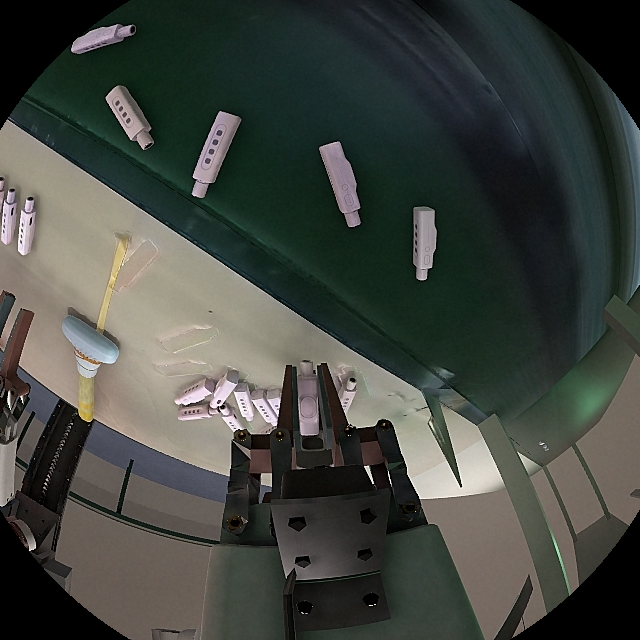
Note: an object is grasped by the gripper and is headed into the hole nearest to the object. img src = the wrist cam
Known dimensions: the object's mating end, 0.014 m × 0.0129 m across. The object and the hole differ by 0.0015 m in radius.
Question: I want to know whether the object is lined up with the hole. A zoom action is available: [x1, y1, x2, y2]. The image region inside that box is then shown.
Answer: [270, 370, 370, 470]
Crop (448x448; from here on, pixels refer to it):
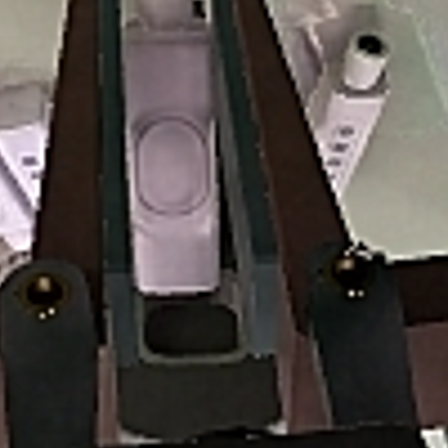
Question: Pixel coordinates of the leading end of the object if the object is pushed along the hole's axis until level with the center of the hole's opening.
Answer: (178, 288)
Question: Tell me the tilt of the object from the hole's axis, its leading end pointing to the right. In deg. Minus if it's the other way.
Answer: 2
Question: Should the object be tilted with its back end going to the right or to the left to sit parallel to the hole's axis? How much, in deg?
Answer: right, 2 deg
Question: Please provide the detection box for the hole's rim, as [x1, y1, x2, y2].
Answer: [142, 276, 243, 356]
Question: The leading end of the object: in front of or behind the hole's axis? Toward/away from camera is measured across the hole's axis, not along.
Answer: behind
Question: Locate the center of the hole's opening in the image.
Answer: (192, 316)
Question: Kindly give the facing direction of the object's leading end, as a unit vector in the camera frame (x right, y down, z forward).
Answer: [0.03, 0.99, 0.12]
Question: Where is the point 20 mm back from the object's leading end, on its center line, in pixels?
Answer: (172, 173)
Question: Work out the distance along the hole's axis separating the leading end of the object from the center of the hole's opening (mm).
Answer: 4.7 mm
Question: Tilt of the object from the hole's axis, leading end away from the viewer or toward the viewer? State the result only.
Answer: toward
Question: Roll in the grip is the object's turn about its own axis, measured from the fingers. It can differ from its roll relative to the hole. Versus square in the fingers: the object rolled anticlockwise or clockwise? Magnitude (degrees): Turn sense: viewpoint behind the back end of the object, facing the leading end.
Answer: clockwise, 3 deg
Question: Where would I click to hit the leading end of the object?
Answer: (178, 276)
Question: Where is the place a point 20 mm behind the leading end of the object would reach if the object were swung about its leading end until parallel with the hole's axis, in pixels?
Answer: (176, 214)
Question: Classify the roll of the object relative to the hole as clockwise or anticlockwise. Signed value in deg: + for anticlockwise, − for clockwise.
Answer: 0
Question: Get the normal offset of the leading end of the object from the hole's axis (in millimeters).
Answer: 6.0 mm
